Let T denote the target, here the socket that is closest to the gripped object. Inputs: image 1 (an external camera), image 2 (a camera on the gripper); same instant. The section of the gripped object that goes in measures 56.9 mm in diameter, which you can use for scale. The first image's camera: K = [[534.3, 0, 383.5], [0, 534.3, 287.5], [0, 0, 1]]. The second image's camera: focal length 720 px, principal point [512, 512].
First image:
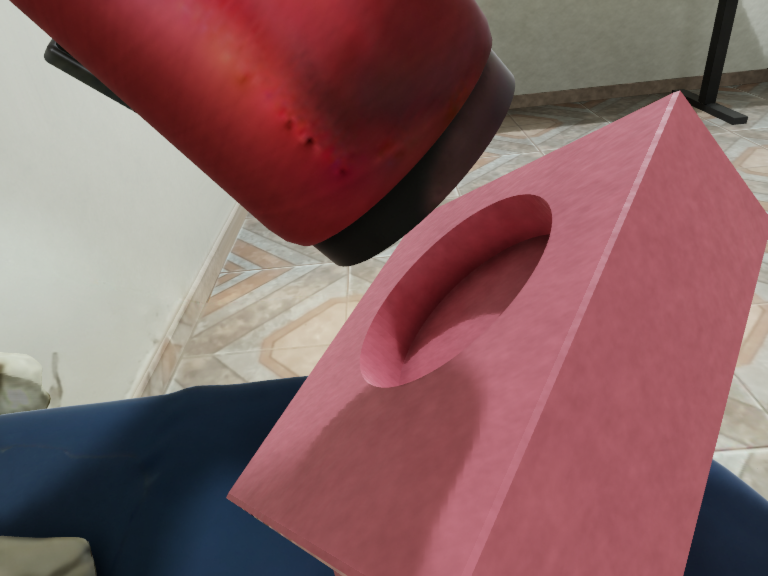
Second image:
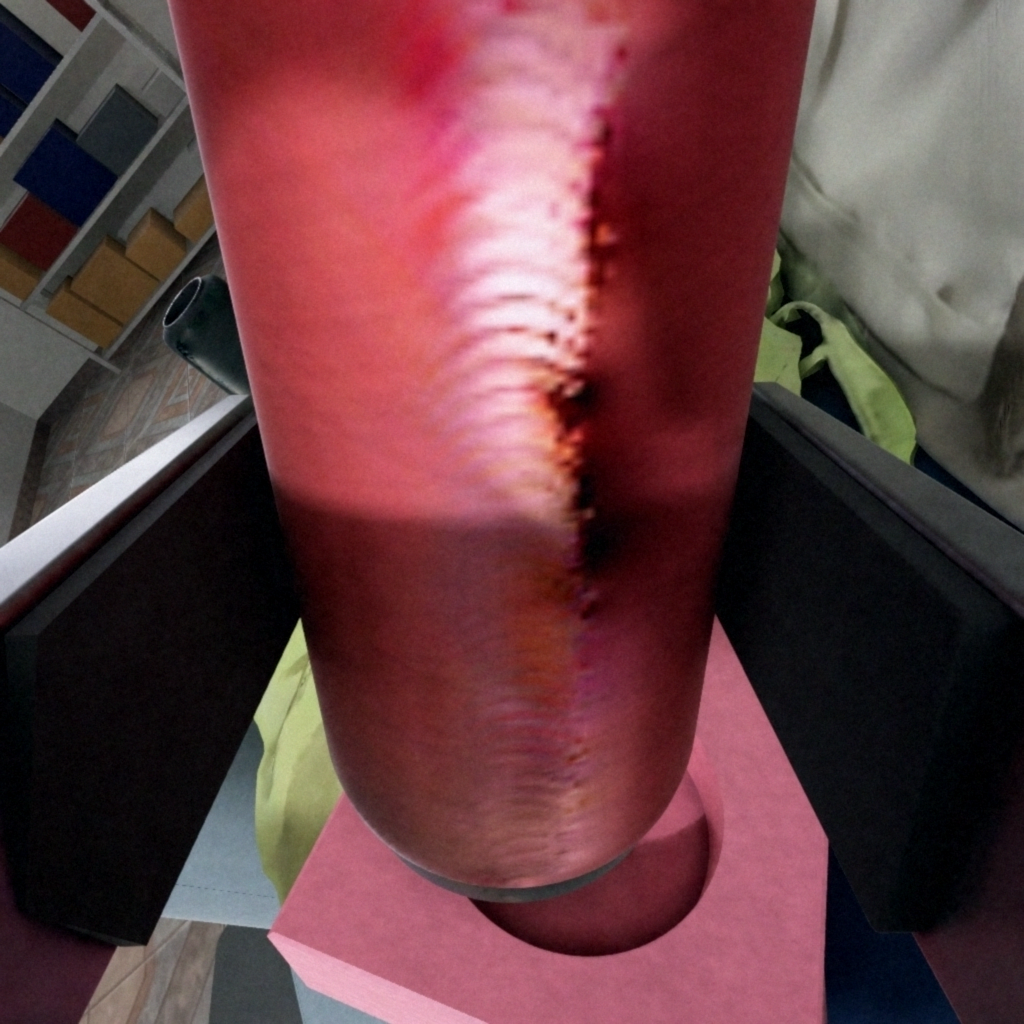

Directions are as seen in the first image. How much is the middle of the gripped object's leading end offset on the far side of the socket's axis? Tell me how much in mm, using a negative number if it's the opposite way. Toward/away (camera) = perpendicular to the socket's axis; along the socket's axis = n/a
-5.0
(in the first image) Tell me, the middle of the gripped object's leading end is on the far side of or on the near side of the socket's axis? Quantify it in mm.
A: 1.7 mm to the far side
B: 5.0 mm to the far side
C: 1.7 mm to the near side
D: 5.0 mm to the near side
D
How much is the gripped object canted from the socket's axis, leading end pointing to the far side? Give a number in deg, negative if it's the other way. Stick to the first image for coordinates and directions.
+5
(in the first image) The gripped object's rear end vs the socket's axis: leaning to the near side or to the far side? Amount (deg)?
near side, 5°
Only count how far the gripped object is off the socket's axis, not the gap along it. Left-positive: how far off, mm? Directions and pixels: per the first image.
-12.9 mm
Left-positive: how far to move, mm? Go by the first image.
12.9 mm
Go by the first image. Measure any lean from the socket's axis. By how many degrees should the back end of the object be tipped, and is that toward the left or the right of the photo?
2°, toward the right.
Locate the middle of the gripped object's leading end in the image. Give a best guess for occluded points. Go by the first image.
[413, 167]
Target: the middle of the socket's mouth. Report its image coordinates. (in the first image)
[446, 285]
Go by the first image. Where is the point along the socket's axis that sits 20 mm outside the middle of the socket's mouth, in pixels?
[386, 226]
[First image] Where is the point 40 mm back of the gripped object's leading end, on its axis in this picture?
[258, 15]
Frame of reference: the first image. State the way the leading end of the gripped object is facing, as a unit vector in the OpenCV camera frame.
[0.71, 0.59, 0.38]
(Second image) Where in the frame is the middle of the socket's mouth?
[577, 791]
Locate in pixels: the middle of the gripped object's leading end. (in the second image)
[511, 745]
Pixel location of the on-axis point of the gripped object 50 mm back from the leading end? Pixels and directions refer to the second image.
[507, 523]
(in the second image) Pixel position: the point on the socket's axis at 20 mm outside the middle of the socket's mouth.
[586, 744]
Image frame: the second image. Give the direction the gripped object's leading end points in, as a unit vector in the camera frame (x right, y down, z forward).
[0.01, 0.77, 0.64]
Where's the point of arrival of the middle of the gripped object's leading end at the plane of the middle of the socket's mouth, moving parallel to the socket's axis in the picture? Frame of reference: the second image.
[510, 807]
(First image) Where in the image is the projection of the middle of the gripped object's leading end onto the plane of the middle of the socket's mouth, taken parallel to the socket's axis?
[493, 251]
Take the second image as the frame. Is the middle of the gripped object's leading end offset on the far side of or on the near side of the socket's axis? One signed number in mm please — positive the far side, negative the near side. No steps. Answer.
-5.0
